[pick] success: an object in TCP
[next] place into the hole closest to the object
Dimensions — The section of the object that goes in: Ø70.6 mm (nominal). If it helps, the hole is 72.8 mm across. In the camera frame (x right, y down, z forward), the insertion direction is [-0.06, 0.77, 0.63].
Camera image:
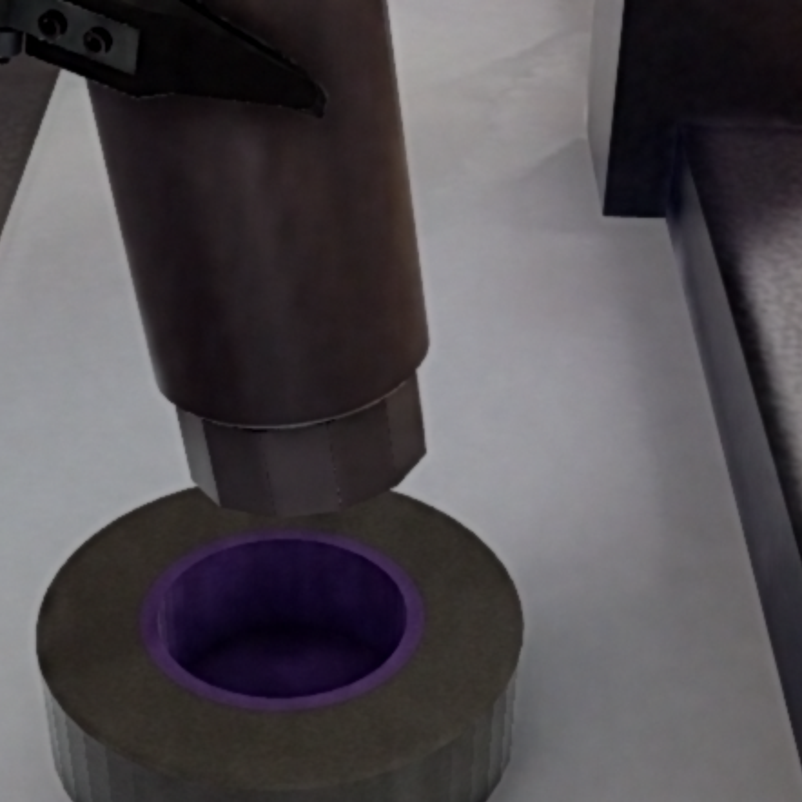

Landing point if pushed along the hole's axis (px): (312, 642)
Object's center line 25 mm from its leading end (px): (295, 368)
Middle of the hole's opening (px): (283, 614)
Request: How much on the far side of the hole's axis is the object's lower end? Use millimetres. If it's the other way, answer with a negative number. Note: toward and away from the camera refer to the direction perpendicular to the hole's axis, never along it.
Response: -13
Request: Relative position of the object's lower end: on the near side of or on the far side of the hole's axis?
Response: Near side
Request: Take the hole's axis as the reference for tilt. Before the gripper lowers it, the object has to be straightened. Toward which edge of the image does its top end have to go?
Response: Right
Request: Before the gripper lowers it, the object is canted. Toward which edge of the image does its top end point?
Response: Left
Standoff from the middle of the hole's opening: 68 mm
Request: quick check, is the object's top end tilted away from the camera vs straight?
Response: yes
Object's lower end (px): (309, 450)
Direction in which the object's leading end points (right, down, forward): [0.08, 0.81, 0.59]
